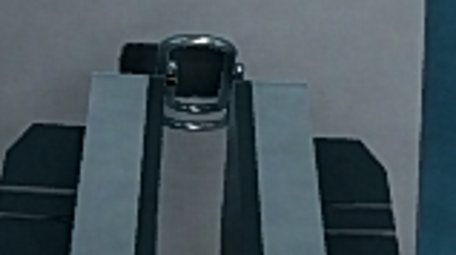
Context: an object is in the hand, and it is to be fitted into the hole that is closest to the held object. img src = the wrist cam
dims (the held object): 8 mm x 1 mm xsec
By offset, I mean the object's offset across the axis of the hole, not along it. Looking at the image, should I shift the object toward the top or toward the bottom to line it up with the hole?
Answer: Shift it toward the top of the image.
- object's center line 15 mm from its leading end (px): (197, 83)
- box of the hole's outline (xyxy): [117, 42, 236, 100]
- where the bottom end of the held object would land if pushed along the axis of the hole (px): (188, 121)
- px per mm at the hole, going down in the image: 9.1
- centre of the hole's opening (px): (176, 71)
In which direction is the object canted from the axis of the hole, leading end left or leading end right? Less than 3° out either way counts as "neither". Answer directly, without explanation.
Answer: neither
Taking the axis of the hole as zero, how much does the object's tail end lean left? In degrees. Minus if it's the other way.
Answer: -0.6
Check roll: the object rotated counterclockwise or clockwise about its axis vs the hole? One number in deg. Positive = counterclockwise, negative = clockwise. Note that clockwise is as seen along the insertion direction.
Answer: -1.1
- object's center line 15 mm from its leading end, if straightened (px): (196, 133)
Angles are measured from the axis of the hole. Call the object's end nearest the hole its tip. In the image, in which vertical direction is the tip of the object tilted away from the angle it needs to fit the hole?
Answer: Down
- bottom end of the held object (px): (192, 127)
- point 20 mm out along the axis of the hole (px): (179, 72)
